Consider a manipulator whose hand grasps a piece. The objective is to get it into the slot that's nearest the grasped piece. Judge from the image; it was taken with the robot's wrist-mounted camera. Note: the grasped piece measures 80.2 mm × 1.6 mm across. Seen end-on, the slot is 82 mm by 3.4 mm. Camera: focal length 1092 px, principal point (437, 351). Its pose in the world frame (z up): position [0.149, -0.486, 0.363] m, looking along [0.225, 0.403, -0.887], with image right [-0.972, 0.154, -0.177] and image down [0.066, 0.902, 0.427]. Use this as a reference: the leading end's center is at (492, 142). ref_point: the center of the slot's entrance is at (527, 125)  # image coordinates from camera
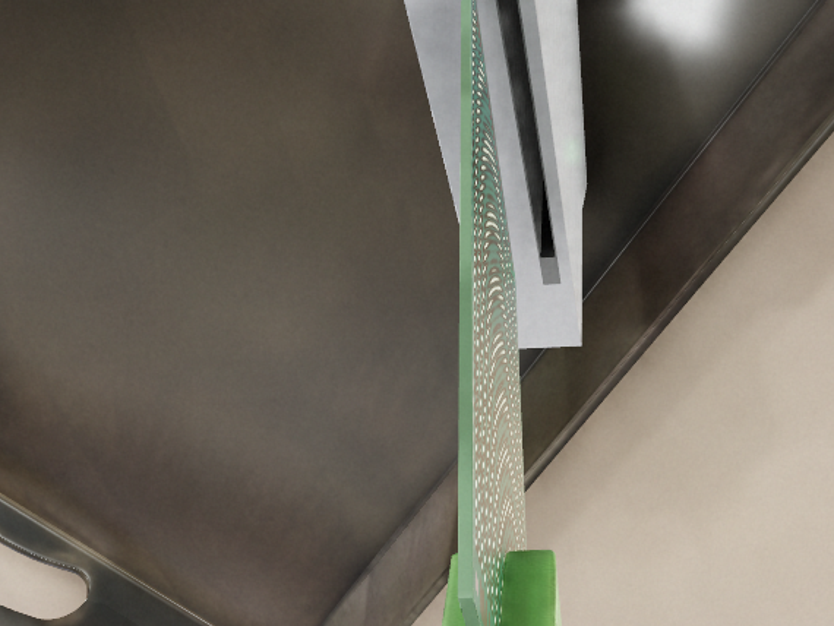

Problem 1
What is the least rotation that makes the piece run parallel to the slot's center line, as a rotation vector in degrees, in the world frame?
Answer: [-4, 4, -2]
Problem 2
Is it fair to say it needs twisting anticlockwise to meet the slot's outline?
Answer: Yes
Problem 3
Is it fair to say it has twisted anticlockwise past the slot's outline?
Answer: No
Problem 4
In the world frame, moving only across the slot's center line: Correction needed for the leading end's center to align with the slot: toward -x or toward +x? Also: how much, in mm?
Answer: -x, 6.6 mm
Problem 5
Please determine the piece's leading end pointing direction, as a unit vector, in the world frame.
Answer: [0.08, -0.43, -0.90]
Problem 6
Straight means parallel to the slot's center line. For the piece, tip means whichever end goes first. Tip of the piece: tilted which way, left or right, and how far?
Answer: 3.6° to the left
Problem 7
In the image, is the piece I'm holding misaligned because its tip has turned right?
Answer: No
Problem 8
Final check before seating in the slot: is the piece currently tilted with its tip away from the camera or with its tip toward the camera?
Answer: It is tilted with its tip 4.7° away from the camera.
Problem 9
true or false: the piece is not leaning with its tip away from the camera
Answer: false
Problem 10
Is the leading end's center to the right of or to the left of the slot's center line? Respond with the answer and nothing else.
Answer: left
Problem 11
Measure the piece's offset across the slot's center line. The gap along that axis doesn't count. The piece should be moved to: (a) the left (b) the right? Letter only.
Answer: b
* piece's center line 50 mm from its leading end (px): (496, 331)
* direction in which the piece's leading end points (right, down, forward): [0.02, -0.76, 0.64]
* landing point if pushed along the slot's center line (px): (493, 124)
